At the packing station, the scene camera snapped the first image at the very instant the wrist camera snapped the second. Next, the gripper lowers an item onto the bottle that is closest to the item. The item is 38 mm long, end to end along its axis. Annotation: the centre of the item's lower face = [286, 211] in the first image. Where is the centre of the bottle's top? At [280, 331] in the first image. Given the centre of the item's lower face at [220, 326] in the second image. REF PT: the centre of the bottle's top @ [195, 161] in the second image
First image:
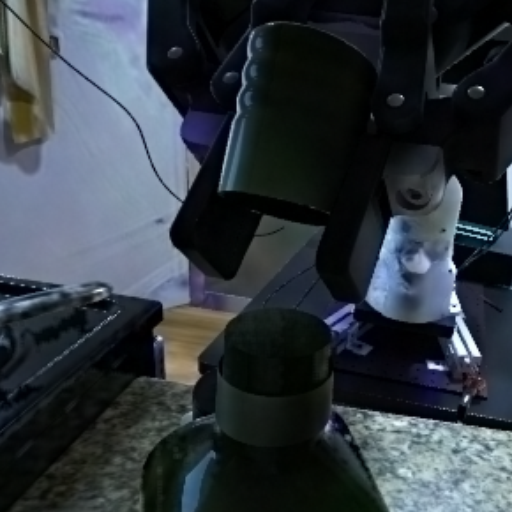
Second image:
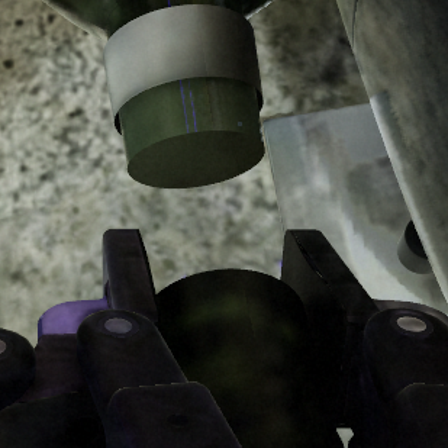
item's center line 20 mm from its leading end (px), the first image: [302, 130]
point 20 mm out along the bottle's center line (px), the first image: [284, 261]
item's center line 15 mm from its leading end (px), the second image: [233, 395]
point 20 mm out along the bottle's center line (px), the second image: [211, 257]
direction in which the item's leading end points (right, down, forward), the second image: [0.00, -0.65, 0.76]
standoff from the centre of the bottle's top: 33 mm
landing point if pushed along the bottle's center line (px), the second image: [194, 162]
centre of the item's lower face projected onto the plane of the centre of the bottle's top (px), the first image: [278, 331]
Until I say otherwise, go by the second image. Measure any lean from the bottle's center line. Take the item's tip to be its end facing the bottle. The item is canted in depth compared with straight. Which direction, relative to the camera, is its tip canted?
Away from the camera
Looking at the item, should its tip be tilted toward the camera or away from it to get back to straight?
toward
